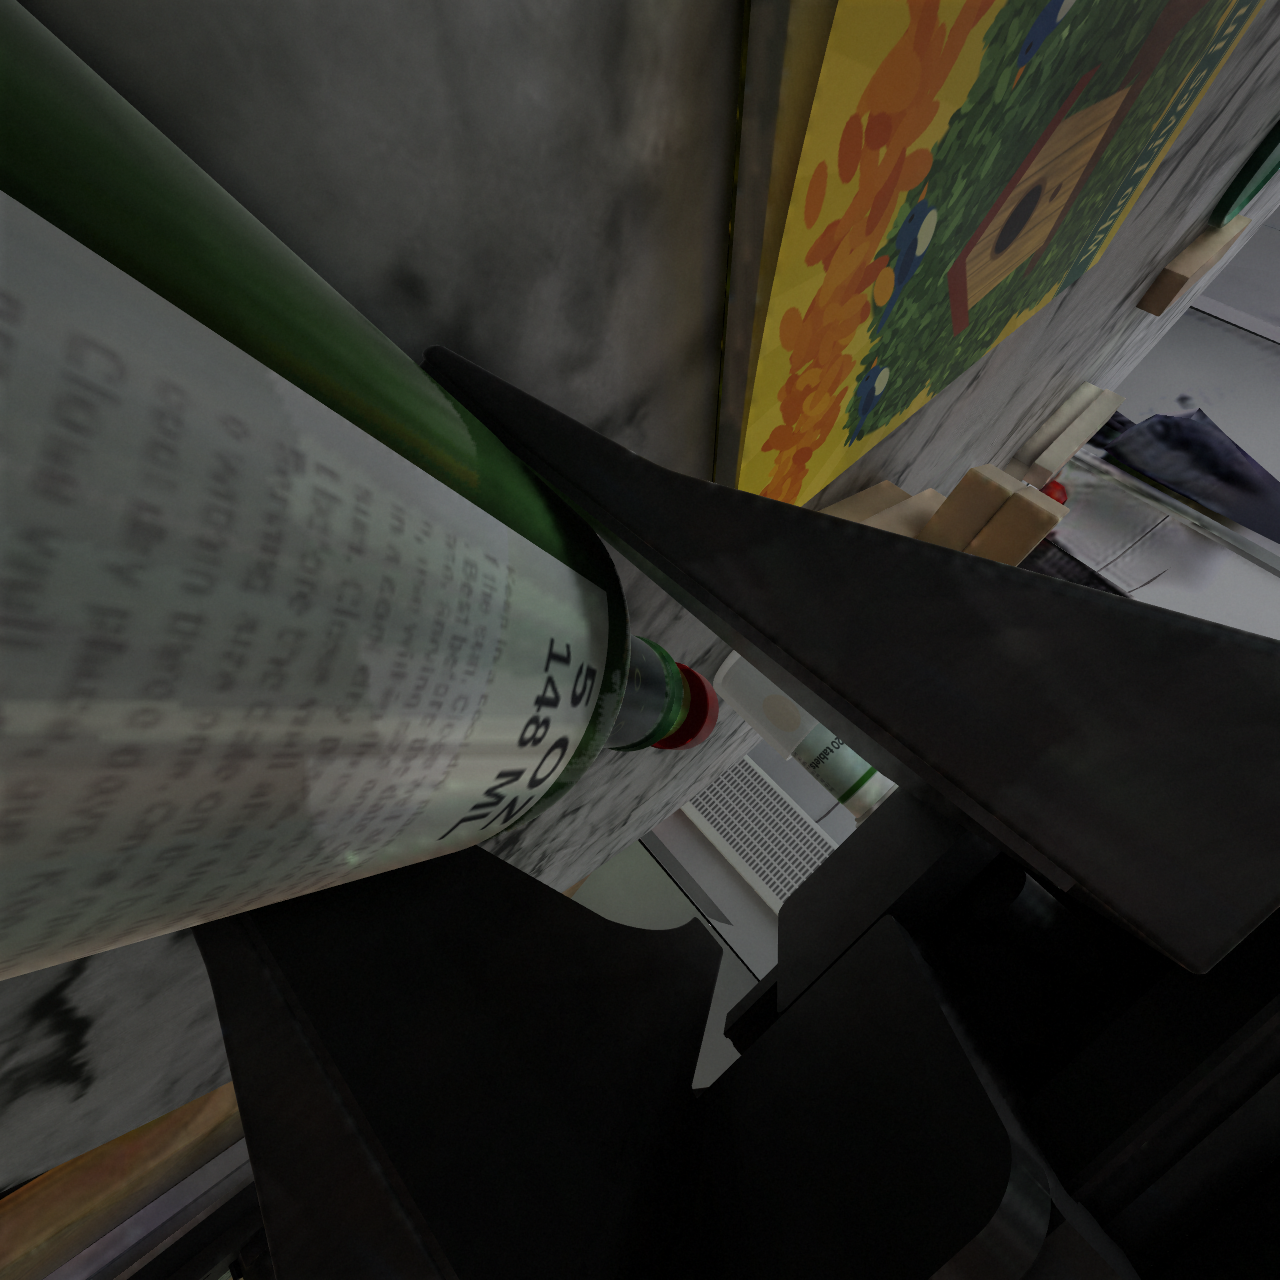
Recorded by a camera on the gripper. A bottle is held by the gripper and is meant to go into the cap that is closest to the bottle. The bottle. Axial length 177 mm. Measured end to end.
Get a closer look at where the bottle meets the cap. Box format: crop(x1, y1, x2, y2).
crop(420, 520, 770, 870)
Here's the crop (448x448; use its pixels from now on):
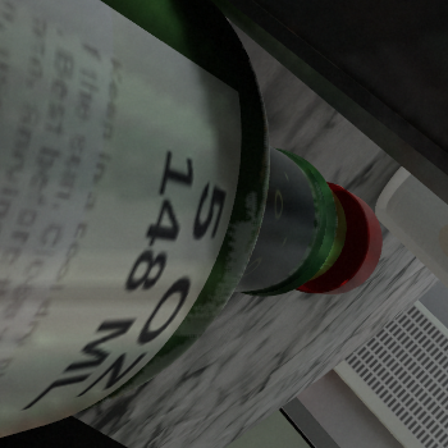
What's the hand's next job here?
Move the bottle 0.4 cm closer to the camera. Then slide it straight in.
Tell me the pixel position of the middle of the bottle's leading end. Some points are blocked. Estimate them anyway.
(293,228)
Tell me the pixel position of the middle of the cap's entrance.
(314,236)
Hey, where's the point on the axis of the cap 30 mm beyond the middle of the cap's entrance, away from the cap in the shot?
(263,220)
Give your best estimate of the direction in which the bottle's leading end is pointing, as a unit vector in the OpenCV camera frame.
[0.32, 0.17, 0.93]
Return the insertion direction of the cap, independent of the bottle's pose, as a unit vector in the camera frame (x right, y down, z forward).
[0.33, 0.20, 0.92]
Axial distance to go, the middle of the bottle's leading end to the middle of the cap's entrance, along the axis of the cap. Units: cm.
0.3 cm
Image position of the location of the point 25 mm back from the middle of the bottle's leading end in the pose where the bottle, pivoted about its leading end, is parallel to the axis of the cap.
(248,213)
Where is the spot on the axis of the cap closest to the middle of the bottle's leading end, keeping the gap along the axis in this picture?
(310,234)
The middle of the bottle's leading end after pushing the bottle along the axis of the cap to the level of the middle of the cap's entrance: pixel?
(298,229)
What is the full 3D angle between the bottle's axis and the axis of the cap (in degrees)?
2
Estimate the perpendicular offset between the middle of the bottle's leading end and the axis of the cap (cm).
0.4
